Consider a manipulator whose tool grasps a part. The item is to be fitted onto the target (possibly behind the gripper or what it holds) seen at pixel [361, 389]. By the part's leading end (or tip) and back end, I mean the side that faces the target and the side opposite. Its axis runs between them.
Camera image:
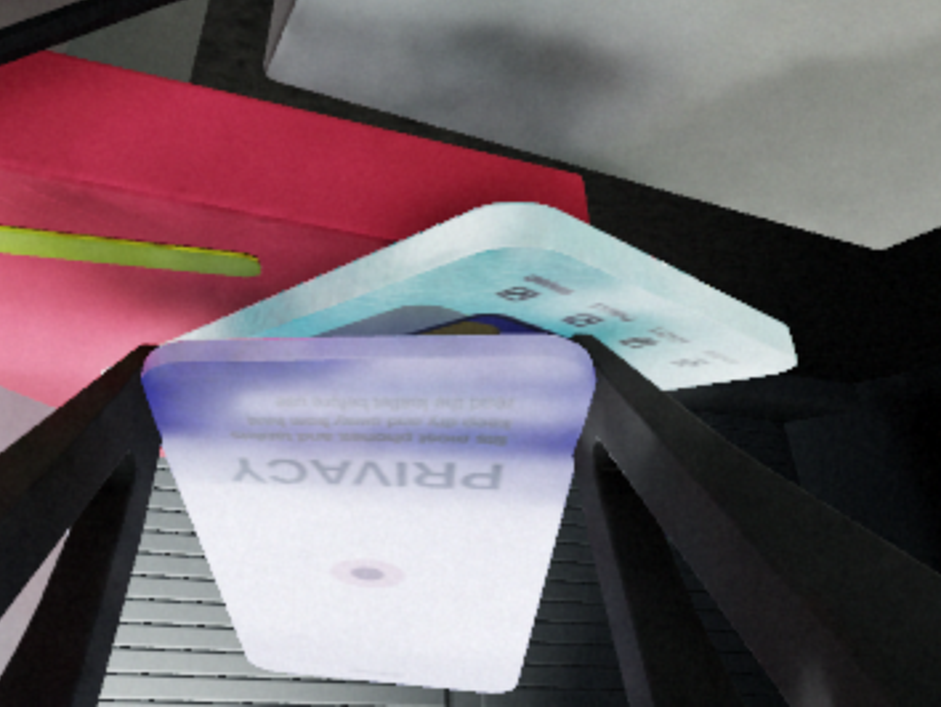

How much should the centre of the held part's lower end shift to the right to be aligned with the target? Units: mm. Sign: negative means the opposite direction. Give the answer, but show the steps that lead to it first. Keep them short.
Leading end at [370, 551], target at [361, 389]
Gap along the axis ≈ 27.5 mm
Pushed straight on, it lands at [376, 400]
Its miss has a component of 15.8 px to the right
Scale that way ≈ 4.63 px/mm
Offset = 15.8 / 4.63 = 3.4 mm
Answer: -3.4

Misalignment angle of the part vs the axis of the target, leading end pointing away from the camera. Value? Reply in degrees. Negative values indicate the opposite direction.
+19

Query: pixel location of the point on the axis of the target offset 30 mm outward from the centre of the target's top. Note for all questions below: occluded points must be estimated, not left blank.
[352, 565]

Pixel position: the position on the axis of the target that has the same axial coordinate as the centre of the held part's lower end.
[353, 549]

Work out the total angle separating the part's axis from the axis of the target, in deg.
19
